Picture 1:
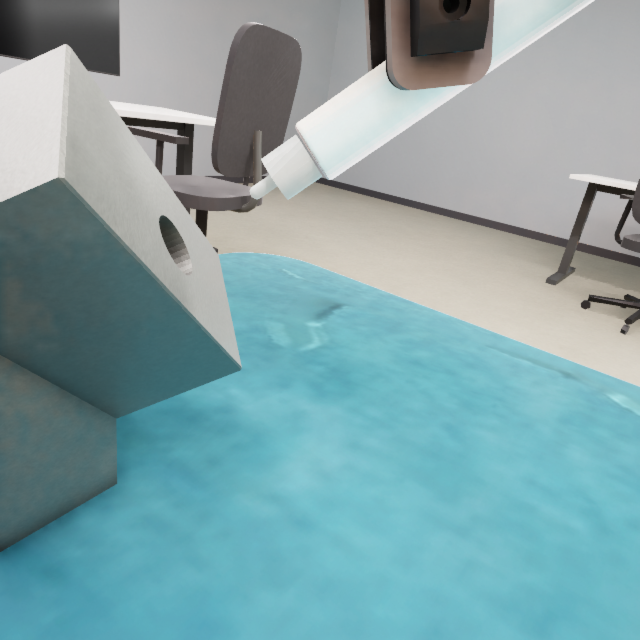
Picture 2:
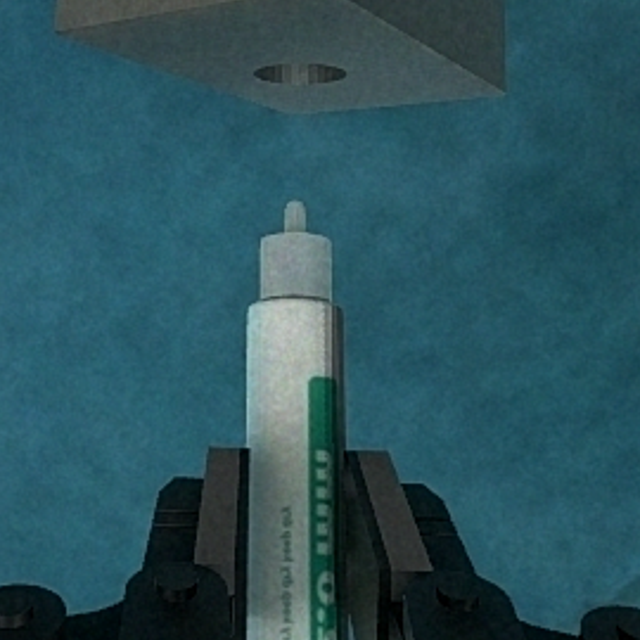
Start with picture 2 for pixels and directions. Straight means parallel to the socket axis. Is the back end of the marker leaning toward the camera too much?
Yes
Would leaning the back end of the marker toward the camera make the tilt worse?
Yes
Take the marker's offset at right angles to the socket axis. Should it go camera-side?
No.
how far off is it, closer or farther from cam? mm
closer, 4.7 mm
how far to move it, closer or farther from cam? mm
farther, 4.7 mm
